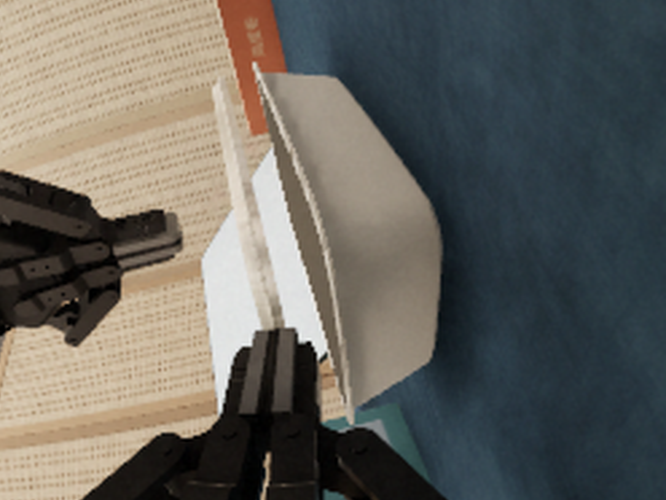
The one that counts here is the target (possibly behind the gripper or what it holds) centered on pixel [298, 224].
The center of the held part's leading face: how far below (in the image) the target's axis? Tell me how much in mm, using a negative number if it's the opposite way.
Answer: 0.3
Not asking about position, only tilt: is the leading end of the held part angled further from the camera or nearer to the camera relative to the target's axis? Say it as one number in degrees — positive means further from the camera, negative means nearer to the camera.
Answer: 1
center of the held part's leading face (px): (262, 234)
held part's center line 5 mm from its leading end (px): (253, 236)
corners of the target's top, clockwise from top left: (248, 49), (328, 241), (353, 447), (287, 217)
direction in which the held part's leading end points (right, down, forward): [0.97, -0.23, -0.05]
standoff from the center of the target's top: 18.8 mm
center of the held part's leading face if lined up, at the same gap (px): (262, 233)
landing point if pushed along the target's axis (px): (298, 225)
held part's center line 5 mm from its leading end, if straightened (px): (253, 236)
